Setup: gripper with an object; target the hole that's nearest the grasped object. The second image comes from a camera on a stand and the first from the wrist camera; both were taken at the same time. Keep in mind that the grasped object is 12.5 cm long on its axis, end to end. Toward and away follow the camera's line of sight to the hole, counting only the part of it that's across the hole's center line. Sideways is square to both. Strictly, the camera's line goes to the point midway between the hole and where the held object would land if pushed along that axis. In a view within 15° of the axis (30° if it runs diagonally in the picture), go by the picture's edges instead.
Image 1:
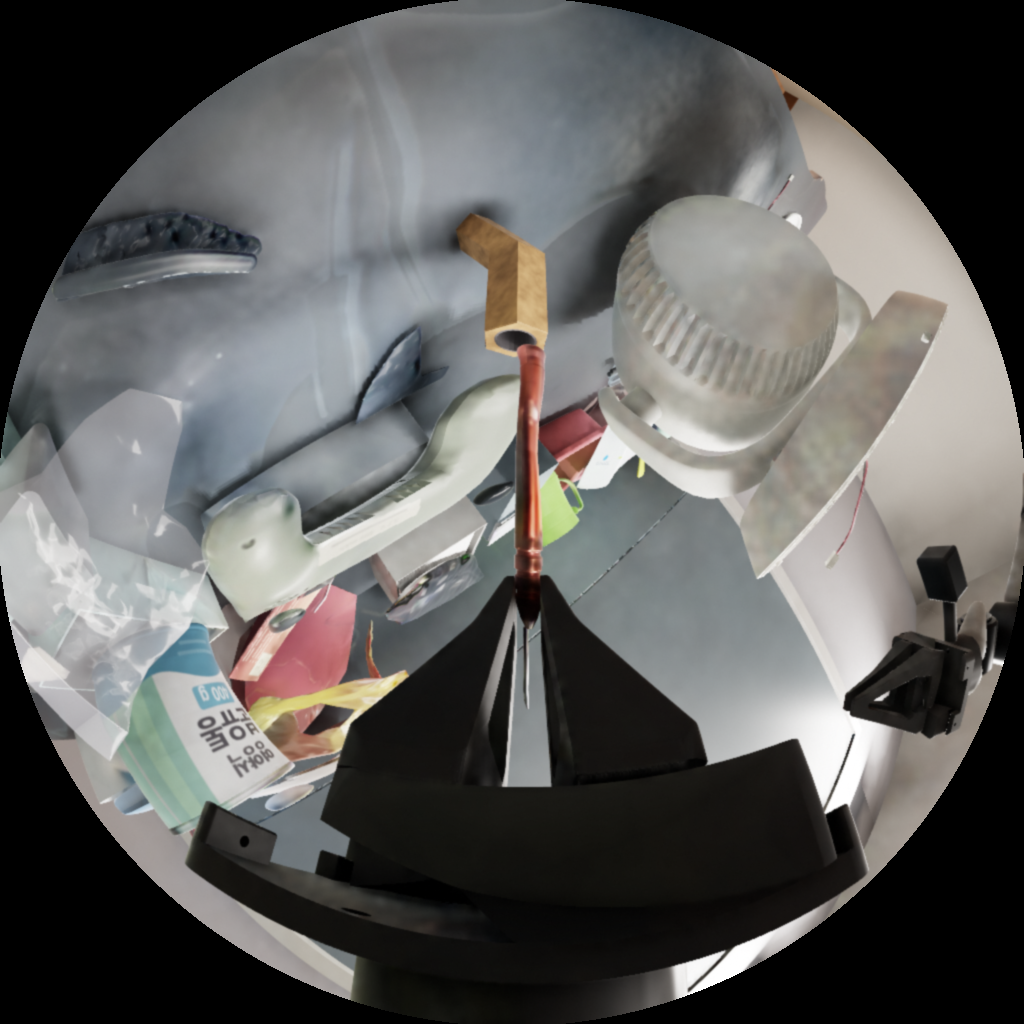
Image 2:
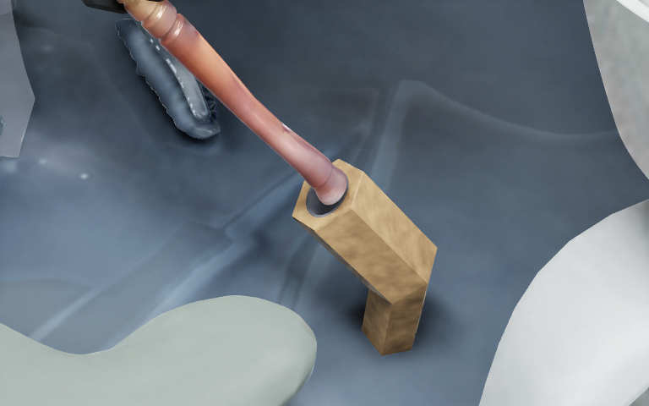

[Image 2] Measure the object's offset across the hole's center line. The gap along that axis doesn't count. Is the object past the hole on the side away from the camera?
No
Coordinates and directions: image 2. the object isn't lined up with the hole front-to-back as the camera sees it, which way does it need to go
back, away from the camera
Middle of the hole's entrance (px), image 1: (515, 341)
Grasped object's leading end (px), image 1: (530, 350)
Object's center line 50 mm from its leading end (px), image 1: (529, 488)
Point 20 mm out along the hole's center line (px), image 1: (514, 391)
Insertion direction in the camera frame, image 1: [0.02, -1.00, 0.06]
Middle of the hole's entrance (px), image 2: (326, 193)
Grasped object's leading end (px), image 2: (335, 190)
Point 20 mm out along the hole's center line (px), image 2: (284, 152)
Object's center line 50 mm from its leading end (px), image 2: (221, 79)
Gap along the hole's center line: 2.6 mm
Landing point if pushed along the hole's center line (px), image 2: (340, 195)
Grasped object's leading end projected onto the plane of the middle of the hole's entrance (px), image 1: (530, 343)
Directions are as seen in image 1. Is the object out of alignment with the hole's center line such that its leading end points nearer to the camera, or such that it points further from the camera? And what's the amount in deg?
0°
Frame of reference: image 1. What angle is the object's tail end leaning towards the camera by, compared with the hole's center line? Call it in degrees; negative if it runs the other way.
0
